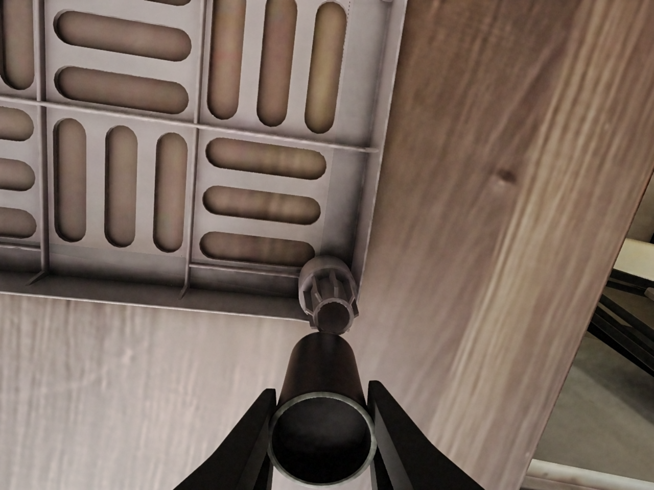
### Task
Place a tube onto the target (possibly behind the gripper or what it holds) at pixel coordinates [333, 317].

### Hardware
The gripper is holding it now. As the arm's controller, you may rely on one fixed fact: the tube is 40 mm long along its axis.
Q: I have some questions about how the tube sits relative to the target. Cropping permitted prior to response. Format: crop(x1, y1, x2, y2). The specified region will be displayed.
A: crop(220, 240, 470, 490)
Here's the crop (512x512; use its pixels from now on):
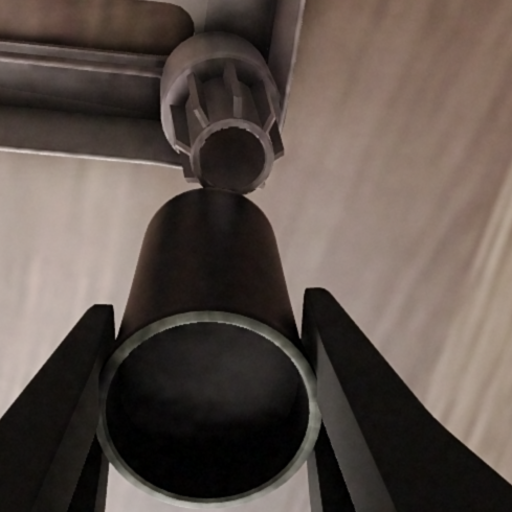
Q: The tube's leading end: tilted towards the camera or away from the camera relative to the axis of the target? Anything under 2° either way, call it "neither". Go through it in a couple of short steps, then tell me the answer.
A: If it were straight, the tube would be seen about 30° from end-on
It's seen about 29° from end-on
Its tail end leans 30 - 29 = 1° towards the camera, so its leading end points away from the camera
Answer: neither
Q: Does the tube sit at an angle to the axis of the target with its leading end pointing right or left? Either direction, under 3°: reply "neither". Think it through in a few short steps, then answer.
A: Leading end at (209, 245)
30 mm back along its center line: (208, 359)
If it were straight, that would be at (226, 360)
The difference has a component of 17.2 px left
At about 7.54 px/mm, that's 17.2 / 7.54 = 2.3 mm
Its tail end leans asin(2.3 / 30) = 4° that way, so its leading end points right
Answer: right
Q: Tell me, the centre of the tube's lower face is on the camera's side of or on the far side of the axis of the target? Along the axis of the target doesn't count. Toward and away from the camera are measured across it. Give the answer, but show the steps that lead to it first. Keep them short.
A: Leading end at (209, 245), target at (231, 159)
Gap along the axis ≈ 1.4 mm
Pushed straight on, it lands at (209, 240)
Its miss has a component of 75.9 px away from the camera
Scale that way ≈ 5.36 px/mm
Offset = 75.9 / 5.36 = 14.2 mm
Answer: far side
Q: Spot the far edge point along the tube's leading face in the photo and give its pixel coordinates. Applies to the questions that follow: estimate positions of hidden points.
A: (220, 303)
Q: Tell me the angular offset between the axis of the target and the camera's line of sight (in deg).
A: 24°
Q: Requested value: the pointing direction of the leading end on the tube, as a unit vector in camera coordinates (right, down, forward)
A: [0.00, -0.21, 0.98]
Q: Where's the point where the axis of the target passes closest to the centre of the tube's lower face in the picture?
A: (232, 162)
